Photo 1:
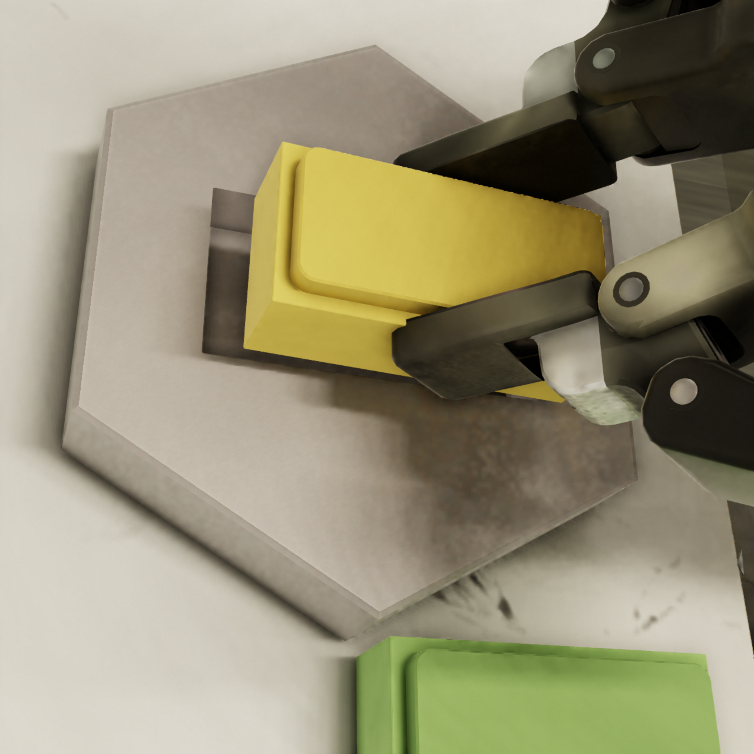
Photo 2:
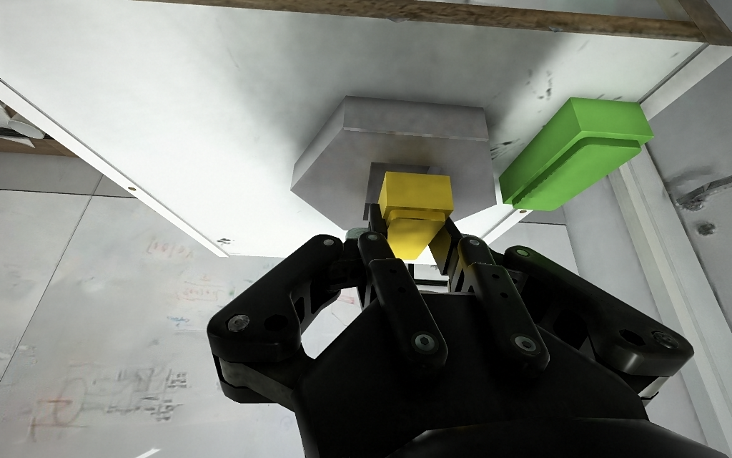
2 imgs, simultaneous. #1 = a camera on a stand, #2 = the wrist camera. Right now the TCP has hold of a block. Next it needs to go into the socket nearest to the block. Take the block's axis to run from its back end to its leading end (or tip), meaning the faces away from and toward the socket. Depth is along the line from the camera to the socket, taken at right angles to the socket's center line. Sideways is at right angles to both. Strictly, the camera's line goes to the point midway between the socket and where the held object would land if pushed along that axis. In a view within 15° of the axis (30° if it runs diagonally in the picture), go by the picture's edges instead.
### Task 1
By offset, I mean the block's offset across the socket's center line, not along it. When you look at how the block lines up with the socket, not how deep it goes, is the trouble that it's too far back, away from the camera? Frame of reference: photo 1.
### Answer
No

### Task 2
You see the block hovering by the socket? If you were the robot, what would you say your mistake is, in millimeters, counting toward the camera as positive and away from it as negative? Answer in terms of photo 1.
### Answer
+2 mm

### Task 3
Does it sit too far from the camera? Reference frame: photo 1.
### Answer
No.

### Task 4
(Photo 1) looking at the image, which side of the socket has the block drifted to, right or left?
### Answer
right
